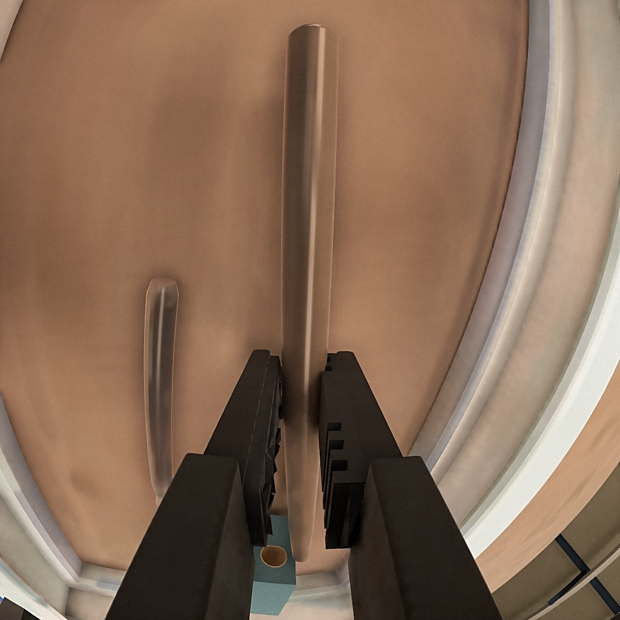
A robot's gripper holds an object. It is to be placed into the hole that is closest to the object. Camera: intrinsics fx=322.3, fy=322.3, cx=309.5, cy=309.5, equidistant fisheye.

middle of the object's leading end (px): [300, 557]
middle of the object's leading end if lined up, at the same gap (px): [274, 552]
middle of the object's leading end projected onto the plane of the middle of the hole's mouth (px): [298, 560]
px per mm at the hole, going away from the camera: 2.3
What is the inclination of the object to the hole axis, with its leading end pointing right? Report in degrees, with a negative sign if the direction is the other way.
11
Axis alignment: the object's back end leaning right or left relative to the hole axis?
left
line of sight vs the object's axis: 28°
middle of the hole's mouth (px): [273, 555]
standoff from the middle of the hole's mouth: 3.0 mm
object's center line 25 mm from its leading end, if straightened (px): [317, 522]
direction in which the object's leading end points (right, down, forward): [-0.03, 0.95, 0.32]
